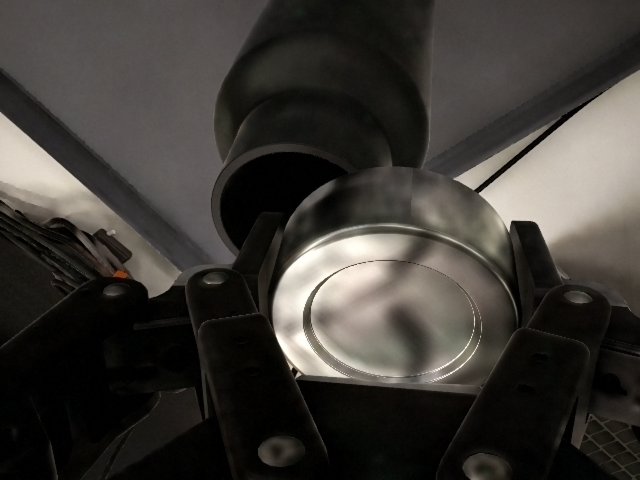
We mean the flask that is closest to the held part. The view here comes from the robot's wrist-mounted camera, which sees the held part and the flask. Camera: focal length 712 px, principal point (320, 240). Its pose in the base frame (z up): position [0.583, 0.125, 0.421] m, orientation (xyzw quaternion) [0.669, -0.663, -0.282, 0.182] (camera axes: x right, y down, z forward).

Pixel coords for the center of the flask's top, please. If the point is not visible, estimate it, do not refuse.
(296, 219)

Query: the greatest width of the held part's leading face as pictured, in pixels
233 px

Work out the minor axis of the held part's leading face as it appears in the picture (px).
177 px

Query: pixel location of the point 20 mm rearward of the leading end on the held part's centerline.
(391, 319)

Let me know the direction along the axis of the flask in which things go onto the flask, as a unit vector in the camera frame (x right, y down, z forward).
[0.14, -0.62, 0.78]

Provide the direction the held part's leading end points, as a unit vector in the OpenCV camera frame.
[0.12, -0.62, 0.78]

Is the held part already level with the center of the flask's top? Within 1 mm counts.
No

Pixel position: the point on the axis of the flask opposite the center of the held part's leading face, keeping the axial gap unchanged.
(283, 267)

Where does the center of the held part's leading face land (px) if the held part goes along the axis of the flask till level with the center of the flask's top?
(399, 213)

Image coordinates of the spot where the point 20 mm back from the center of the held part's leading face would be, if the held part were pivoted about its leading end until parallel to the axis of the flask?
(390, 319)

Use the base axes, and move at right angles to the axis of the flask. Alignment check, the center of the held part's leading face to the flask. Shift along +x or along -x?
-x

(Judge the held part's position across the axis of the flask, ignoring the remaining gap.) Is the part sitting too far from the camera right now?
No

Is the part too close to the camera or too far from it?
Too close

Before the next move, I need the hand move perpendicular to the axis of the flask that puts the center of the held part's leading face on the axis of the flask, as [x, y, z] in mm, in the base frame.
[-3.8, 28.3, 0.0]

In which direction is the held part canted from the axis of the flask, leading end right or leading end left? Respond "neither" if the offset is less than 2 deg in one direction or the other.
neither
